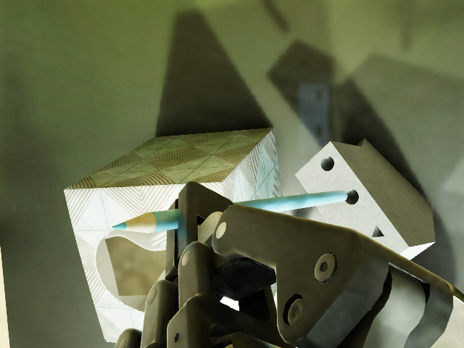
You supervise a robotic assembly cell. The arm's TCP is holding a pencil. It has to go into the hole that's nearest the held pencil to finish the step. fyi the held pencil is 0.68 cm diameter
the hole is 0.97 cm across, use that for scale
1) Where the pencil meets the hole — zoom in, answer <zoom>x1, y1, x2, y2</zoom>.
<zoom>300, 150, 400, 250</zoom>
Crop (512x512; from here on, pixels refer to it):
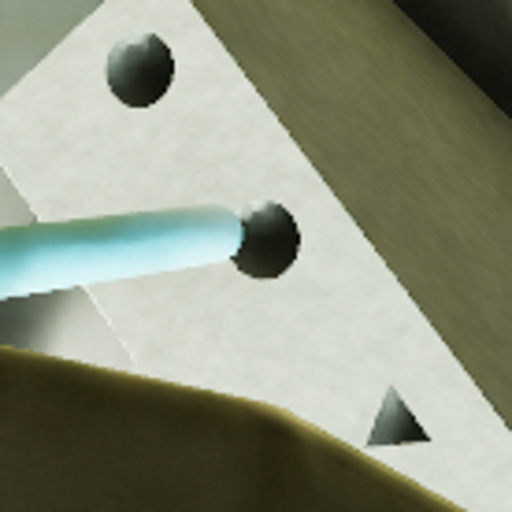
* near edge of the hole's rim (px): x=300, y=240
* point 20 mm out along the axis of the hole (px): x=183, y=239
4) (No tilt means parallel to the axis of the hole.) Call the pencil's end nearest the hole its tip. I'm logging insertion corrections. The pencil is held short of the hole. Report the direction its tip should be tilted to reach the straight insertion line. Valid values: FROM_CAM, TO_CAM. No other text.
TO_CAM
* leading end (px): x=217, y=232
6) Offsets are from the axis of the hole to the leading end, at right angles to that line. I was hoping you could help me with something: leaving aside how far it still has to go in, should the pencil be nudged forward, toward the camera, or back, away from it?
back
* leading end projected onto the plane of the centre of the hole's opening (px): x=278, y=233
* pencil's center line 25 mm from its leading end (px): x=123, y=245
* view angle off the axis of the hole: 25.9°
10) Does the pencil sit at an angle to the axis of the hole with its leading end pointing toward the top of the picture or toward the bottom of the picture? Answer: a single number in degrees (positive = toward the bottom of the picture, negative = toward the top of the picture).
-3.6
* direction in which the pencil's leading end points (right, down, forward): [0.58, -0.02, 0.81]
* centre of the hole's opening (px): x=262, y=240
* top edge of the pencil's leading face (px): x=217, y=202
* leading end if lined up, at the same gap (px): x=201, y=239
